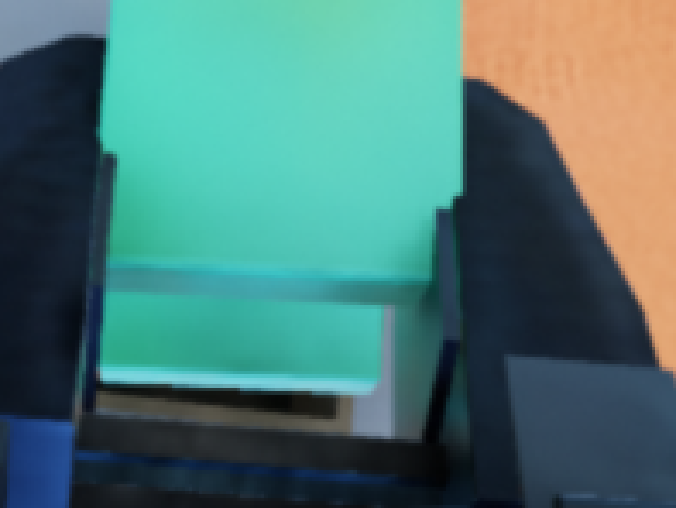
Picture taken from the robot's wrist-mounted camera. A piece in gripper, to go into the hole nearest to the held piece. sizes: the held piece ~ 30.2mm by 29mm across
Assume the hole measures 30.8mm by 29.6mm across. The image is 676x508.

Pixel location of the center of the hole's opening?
(223, 277)

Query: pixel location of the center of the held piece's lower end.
(243, 259)

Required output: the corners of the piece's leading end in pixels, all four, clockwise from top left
(122, 129), (375, 145), (369, 396), (99, 382)

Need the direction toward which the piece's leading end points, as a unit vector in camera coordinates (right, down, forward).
[-0.11, 0.43, 0.89]

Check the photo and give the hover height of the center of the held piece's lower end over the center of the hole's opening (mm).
9 mm

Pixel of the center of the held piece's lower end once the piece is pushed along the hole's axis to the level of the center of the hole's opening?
(222, 275)

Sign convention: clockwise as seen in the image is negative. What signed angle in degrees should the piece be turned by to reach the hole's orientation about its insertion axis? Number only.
-2

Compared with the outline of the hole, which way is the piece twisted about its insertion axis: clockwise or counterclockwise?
It's twisted counterclockwise.

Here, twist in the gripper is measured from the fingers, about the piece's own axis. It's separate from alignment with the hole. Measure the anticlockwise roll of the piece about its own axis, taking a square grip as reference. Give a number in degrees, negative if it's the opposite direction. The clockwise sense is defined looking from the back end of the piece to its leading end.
+2

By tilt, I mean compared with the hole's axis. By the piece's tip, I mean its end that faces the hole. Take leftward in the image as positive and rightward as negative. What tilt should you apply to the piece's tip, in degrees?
13°

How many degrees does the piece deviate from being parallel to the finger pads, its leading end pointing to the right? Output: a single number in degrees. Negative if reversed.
0

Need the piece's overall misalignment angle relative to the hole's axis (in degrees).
13°
